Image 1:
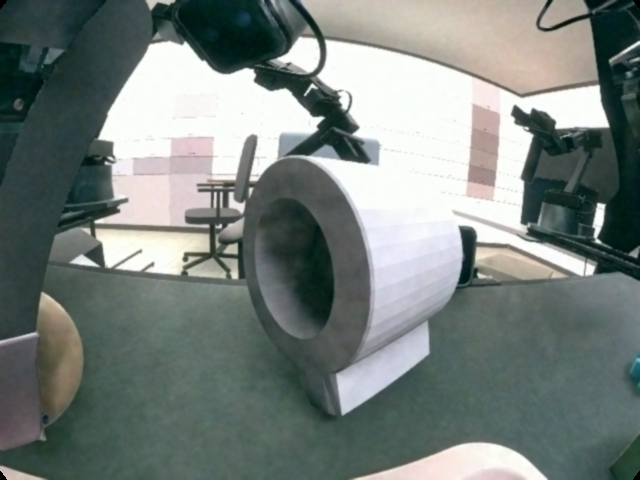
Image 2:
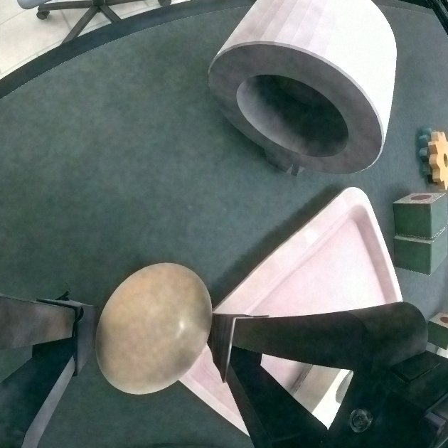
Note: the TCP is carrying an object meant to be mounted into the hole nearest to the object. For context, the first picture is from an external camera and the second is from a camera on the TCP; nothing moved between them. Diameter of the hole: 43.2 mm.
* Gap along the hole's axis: 63 mm
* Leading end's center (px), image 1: (77, 335)
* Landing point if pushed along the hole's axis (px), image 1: (278, 296)
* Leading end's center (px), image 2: (186, 269)
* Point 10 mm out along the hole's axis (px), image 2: (280, 142)
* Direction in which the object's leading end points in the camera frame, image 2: [0.43, -0.90, -0.12]
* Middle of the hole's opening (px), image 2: (290, 120)
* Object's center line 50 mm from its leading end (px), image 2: (131, 366)
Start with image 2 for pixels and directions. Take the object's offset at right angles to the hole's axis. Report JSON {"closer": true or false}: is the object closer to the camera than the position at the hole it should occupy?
{"closer": false}
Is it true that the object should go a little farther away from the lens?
No
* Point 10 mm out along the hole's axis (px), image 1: (256, 275)
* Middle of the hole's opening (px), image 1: (286, 269)
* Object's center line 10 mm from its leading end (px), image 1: (48, 345)
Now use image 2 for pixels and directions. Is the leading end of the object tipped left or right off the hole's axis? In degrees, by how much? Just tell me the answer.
Left, 3 degrees
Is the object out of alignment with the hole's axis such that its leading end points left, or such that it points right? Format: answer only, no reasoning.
Left
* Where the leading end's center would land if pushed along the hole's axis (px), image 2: (268, 122)
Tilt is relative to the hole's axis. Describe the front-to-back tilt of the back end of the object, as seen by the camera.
Leaning away from the camera
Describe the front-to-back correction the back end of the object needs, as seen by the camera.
Leaning toward the camera
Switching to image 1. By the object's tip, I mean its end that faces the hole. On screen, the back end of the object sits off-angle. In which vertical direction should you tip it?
Up
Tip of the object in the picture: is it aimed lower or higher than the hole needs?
higher
